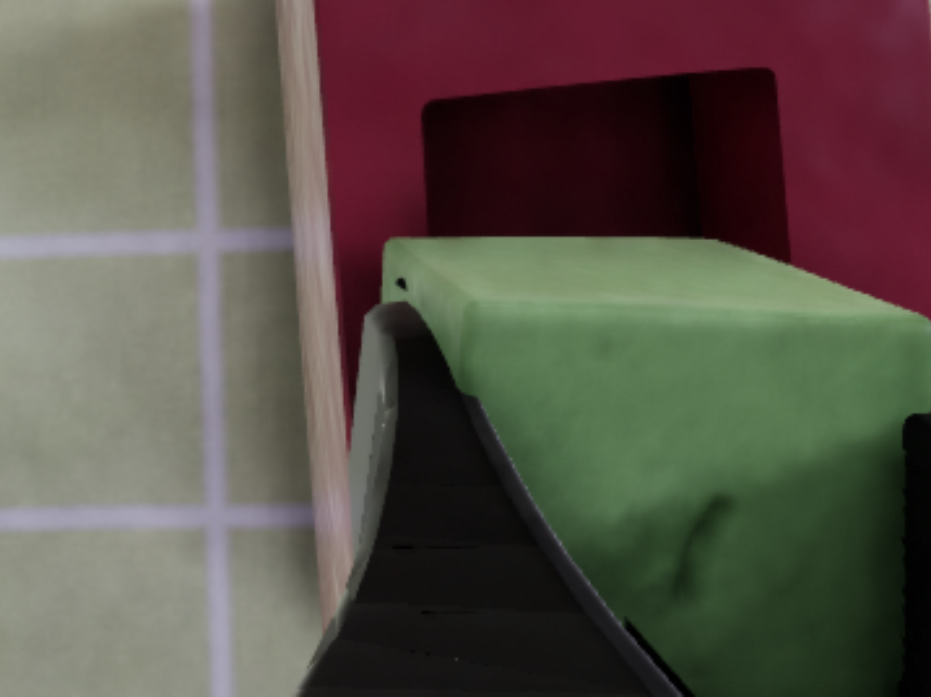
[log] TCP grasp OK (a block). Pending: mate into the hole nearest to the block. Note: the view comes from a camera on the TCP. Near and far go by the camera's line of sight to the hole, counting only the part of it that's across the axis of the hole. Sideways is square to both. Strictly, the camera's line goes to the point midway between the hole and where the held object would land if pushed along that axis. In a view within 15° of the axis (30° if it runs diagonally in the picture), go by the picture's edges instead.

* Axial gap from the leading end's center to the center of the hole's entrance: 5 mm
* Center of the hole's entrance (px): (607,254)
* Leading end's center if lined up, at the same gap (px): (625,261)

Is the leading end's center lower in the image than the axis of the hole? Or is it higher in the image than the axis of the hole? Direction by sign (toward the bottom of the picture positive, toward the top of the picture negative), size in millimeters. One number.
17

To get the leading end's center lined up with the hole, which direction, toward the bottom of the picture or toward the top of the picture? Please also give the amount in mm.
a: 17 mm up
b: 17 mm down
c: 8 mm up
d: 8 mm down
a
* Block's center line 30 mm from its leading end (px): (672,501)
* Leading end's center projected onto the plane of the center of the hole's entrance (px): (532,390)

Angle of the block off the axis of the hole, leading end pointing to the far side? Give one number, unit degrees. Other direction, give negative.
0

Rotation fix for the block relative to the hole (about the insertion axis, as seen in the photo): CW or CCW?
CCW

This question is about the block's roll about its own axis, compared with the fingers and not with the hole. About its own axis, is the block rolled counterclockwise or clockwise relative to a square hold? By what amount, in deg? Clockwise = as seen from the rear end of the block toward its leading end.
Clockwise, 1 degree
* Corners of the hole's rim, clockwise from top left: (414,92), (775,66), (804,420), (441,442)
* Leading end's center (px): (547,401)
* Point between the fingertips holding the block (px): (573,377)

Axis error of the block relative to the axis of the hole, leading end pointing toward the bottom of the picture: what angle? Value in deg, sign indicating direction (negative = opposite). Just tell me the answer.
0
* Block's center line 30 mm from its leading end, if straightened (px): (672,500)
